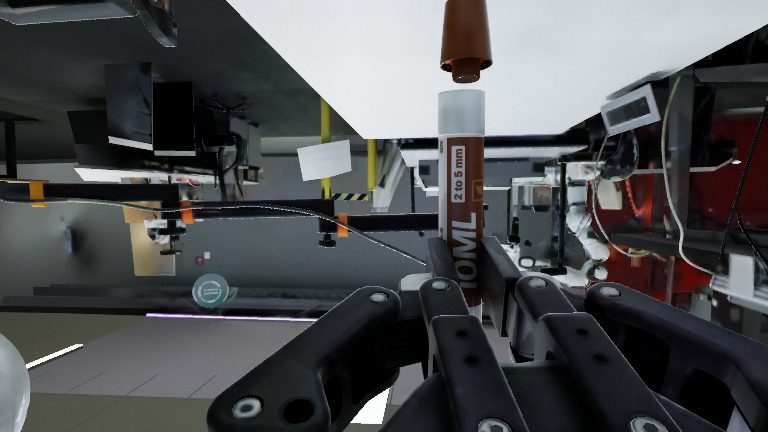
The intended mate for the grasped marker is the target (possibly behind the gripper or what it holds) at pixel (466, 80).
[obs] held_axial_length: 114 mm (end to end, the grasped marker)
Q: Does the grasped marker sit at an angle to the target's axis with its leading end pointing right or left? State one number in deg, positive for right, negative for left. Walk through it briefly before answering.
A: Leading end at (461, 92)
50 mm back along its center line: (460, 223)
If it were straight, that would be at (462, 224)
The difference has a component of 2.0 px left
At about 2.62 px/mm, that's 2.0 / 2.62 = 0.8 mm
Its back end leans asin(0.8 / 50) = 1° that way, so its leading end points right
=> 1

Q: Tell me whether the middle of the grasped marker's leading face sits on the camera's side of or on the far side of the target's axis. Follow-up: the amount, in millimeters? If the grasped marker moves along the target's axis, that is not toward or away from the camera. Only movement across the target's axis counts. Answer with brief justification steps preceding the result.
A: Leading end at (461, 92), target at (466, 80)
Gap along the axis ≈ 3.0 mm
Pushed straight on, it lands at (461, 85)
Its miss has a component of 4.1 px away from the camera
Scale that way ≈ 0.73 px/mm
Offset = 4.1 / 0.73 = 5.6 mm
=> Far side, 5.6 mm

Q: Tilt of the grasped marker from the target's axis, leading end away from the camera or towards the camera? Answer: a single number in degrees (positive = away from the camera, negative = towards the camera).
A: -5
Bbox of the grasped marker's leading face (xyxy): [437, 88, 485, 96]
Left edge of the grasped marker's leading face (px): (437, 93)
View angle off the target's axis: 75°
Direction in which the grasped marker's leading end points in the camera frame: [-0.02, -0.99, -0.13]
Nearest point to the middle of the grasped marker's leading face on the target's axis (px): (466, 88)
